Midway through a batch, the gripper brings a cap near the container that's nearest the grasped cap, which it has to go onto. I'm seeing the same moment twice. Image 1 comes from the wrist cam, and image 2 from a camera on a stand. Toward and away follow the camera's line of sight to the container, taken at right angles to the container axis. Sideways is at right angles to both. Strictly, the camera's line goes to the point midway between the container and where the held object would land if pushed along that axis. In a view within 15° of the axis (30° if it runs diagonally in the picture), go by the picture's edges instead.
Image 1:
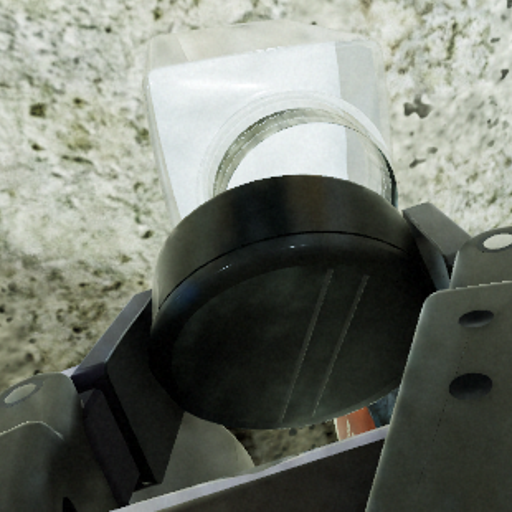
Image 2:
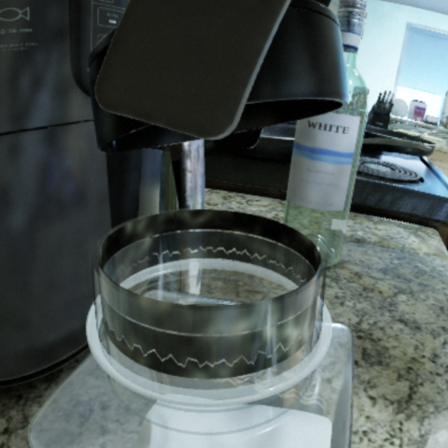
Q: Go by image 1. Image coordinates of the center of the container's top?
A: (313, 212)

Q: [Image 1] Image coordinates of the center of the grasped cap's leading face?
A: (288, 276)

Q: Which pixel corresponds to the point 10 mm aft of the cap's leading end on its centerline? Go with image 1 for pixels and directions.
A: (295, 313)

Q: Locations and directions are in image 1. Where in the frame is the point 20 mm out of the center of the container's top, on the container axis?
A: (337, 245)

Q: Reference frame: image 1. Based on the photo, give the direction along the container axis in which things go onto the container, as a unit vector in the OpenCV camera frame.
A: [-0.28, -0.33, 0.90]

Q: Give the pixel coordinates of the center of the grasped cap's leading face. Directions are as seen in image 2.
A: (224, 125)

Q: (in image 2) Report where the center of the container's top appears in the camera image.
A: (209, 245)

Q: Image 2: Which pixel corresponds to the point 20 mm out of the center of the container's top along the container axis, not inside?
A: (215, 147)

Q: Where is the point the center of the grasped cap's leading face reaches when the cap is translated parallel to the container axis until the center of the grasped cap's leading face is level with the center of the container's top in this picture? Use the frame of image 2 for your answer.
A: (216, 223)

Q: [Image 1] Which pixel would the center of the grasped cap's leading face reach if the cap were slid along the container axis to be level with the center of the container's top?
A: (268, 233)

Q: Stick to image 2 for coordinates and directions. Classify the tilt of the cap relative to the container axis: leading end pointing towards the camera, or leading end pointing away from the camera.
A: Towards

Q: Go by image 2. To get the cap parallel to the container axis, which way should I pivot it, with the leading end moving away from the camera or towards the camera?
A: Away

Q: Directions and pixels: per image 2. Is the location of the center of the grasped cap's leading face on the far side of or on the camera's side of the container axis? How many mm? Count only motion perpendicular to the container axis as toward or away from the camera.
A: 13 mm to the far side

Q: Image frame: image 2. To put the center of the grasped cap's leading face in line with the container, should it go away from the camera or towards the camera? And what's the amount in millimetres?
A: 13 mm towards

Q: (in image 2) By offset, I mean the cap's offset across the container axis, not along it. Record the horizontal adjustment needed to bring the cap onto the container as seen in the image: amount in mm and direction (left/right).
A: 1 mm left

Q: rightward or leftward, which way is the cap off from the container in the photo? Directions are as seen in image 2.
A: rightward

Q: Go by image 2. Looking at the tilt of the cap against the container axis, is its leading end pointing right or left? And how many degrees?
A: 14 degrees right

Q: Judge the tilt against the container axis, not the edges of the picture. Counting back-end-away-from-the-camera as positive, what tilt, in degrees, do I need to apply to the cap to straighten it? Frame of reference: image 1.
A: -15 degrees

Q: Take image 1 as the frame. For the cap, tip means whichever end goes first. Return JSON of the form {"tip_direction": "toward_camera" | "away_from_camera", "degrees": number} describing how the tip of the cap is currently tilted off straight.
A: {"tip_direction": "toward_camera", "degrees": 15}
